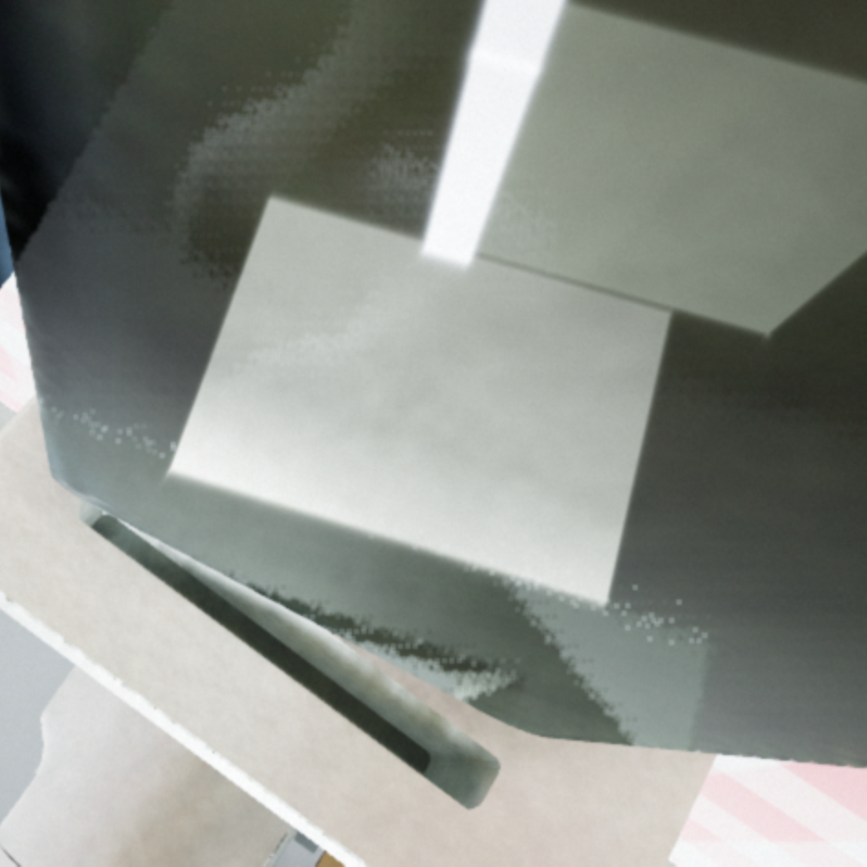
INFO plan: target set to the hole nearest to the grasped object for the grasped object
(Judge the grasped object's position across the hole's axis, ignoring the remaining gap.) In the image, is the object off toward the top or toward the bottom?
Top

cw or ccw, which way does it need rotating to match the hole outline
cw

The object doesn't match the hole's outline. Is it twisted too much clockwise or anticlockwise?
anticlockwise

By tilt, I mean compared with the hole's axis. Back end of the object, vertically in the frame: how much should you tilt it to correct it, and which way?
2°, up

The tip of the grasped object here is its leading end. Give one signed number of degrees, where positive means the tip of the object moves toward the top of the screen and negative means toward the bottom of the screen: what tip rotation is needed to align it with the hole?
-2

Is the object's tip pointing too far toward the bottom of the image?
No

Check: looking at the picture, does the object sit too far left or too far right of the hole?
Too far left
